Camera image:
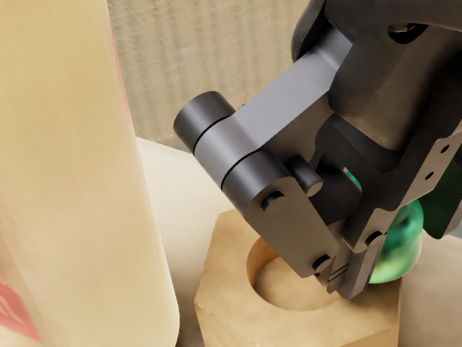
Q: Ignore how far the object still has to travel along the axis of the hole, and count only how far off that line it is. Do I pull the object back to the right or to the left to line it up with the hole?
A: left
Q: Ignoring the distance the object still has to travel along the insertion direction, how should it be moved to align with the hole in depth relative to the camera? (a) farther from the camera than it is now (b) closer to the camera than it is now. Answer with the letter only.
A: b
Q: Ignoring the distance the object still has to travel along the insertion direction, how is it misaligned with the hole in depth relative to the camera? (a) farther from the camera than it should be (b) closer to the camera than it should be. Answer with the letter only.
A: a
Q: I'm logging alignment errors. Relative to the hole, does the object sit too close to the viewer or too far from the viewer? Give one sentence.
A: It sits too far from the viewer.
